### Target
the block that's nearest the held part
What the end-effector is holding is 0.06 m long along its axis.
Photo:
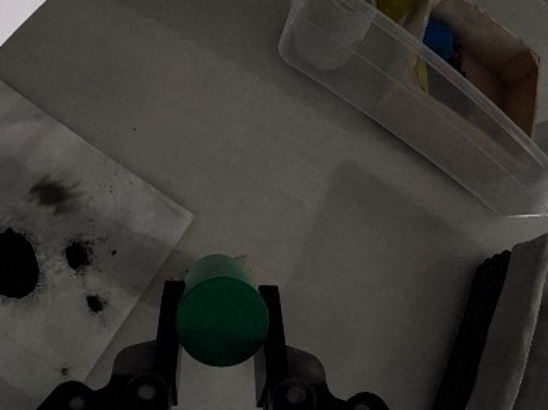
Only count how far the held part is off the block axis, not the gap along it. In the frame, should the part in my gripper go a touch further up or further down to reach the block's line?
down
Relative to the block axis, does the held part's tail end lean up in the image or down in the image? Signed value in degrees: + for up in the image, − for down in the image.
-12
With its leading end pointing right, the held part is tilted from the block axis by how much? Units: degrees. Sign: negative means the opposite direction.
10
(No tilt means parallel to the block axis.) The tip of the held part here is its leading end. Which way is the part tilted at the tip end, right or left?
Right
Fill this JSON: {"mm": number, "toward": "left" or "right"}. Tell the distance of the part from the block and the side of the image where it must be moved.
{"mm": 5.3, "toward": "right"}
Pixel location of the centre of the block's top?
(225, 293)
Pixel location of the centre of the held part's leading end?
(216, 286)
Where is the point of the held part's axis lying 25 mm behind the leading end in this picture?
(218, 299)
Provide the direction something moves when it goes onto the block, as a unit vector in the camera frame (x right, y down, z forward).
[-0.21, 0.20, 0.96]
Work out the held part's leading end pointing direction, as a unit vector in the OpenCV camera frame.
[-0.03, -0.01, 1.00]
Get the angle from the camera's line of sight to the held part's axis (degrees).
12
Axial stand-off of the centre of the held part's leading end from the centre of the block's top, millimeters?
Unclear from nearly end-on: about 0 to 10 mm. A look from the side would settle it.
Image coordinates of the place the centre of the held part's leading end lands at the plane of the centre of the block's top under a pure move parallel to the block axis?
(214, 286)
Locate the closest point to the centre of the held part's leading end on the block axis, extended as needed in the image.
(228, 293)
